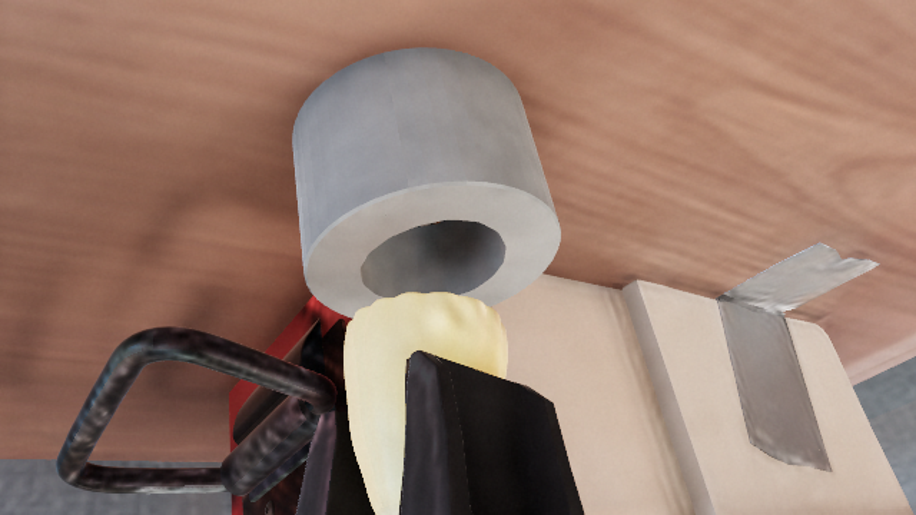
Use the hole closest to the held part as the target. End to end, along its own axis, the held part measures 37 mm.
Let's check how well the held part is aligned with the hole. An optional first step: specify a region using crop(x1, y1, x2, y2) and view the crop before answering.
crop(170, 80, 520, 430)
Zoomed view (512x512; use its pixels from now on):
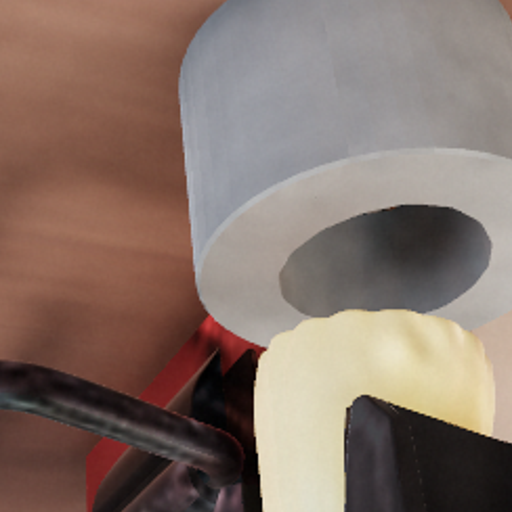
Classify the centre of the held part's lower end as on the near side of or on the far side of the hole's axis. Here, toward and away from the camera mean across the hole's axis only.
near side
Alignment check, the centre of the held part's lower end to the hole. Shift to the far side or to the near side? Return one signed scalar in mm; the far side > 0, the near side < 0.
9.7
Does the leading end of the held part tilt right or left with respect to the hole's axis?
right
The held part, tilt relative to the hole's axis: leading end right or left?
right
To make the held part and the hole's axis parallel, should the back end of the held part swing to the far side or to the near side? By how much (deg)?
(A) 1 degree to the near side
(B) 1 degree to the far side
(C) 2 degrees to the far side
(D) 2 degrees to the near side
C
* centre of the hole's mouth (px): (388, 269)
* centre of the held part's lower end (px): (378, 363)
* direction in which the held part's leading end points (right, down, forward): [0.01, -0.84, 0.54]
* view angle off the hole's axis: 59 degrees
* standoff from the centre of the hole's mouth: 19.9 mm
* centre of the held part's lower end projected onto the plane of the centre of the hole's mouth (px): (356, 239)
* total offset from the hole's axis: 10.4 mm
